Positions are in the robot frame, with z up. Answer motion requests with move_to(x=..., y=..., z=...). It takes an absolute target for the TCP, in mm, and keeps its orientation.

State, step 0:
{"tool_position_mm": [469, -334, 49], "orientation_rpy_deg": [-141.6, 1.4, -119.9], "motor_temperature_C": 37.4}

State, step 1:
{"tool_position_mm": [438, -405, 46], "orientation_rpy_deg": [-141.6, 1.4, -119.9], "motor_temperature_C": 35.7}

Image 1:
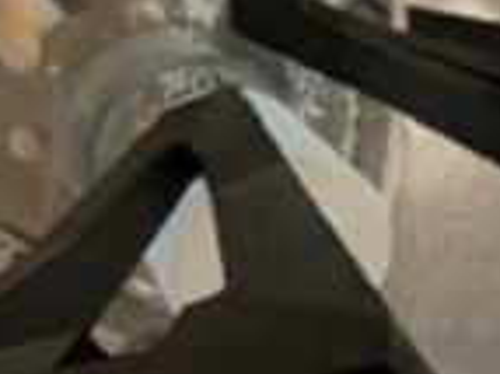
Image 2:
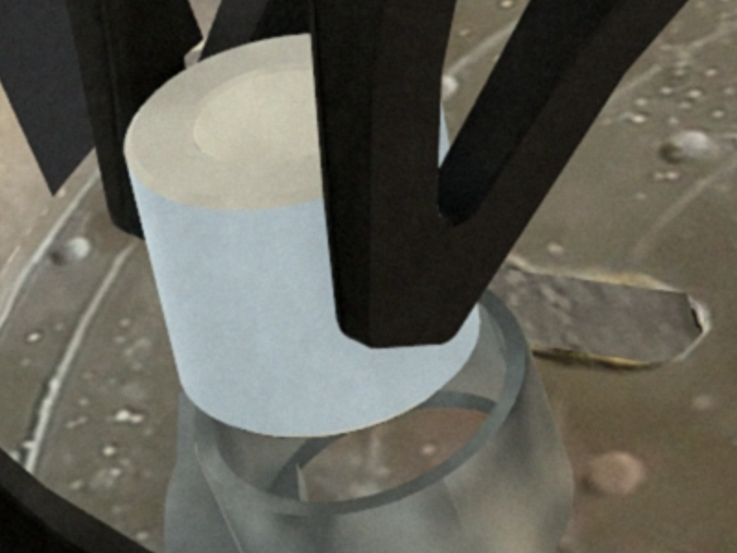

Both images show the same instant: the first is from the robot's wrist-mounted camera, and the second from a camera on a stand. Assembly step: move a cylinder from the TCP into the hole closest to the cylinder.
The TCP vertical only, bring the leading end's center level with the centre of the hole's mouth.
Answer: move_to(x=438, y=-405, z=41)
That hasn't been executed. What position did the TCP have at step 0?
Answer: [469, -334, 49]
